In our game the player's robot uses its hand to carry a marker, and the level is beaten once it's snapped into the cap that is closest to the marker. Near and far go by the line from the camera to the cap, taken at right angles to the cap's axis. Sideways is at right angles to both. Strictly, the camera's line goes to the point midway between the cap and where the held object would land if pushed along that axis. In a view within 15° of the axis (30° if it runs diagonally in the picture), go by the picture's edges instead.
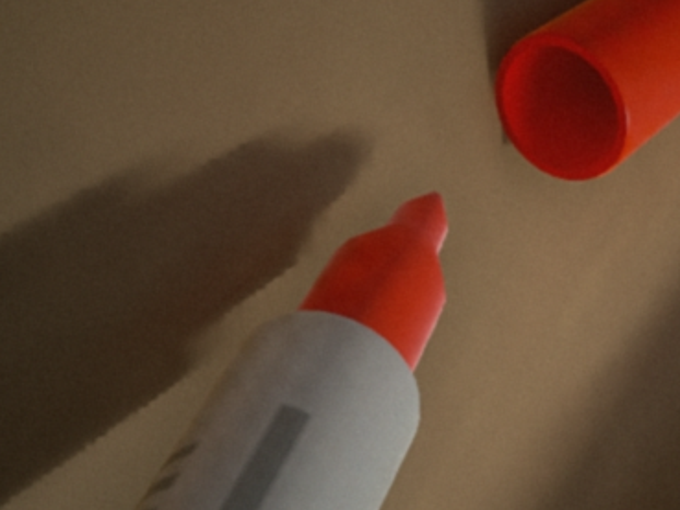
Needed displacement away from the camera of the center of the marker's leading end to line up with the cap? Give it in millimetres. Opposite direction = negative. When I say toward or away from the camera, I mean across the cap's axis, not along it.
0
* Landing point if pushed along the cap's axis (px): (557, 112)
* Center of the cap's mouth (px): (559, 109)
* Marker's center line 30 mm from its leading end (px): (267, 499)

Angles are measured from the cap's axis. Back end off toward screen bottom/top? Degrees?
Toward screen bottom, 15°
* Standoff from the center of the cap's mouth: 16 mm
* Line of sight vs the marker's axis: 38 deg

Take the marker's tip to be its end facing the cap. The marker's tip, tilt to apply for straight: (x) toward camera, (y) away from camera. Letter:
x

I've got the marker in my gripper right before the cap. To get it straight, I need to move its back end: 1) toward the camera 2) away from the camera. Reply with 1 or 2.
2
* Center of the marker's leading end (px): (435, 197)
